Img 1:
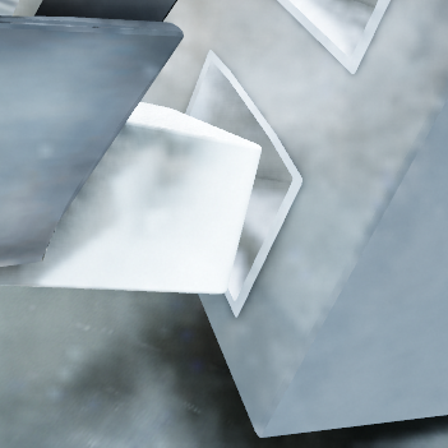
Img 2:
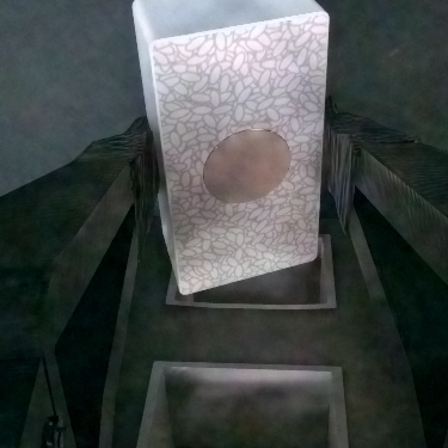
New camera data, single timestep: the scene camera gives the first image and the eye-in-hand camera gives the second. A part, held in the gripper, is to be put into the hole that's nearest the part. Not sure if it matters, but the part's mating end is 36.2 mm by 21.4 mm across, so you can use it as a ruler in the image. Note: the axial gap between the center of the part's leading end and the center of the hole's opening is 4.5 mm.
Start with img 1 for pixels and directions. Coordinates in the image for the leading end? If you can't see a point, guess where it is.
x=198, y=190
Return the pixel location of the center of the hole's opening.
x=222, y=169
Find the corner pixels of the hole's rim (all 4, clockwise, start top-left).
x=212, y=56, x=295, y=174, x=234, y=302, x=170, y=164
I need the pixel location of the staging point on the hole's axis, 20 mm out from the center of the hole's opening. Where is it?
x=98, y=150
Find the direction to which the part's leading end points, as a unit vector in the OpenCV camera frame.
[0.79, 0.15, 0.60]
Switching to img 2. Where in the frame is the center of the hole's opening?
x=252, y=268
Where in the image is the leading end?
x=238, y=248
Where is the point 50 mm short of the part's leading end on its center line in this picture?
x=230, y=88
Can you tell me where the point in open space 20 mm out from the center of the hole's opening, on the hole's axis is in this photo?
x=250, y=210
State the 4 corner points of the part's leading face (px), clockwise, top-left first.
x=163, y=238, x=288, y=207, x=317, y=260, x=180, y=298
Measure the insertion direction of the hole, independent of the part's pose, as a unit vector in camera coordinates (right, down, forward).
[0.03, 0.86, 0.51]
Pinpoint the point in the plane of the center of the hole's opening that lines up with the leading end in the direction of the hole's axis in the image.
x=239, y=261
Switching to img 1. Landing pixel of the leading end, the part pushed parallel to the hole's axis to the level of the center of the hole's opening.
x=224, y=193
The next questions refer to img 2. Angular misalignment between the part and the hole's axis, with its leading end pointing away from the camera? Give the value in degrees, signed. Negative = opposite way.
+1
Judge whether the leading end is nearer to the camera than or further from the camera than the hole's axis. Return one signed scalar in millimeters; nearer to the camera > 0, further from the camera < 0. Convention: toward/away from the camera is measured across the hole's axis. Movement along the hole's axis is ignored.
-3
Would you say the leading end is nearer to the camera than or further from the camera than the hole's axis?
Further
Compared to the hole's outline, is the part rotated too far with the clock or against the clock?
against
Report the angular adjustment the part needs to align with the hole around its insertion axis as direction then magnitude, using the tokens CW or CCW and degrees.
CW 21
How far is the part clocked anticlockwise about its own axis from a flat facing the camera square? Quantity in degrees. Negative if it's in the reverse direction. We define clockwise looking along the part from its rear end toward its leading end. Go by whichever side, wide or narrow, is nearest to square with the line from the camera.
+15
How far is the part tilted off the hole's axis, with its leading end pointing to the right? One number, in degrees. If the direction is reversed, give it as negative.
0
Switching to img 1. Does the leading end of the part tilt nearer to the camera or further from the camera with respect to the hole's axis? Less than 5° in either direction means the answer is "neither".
neither
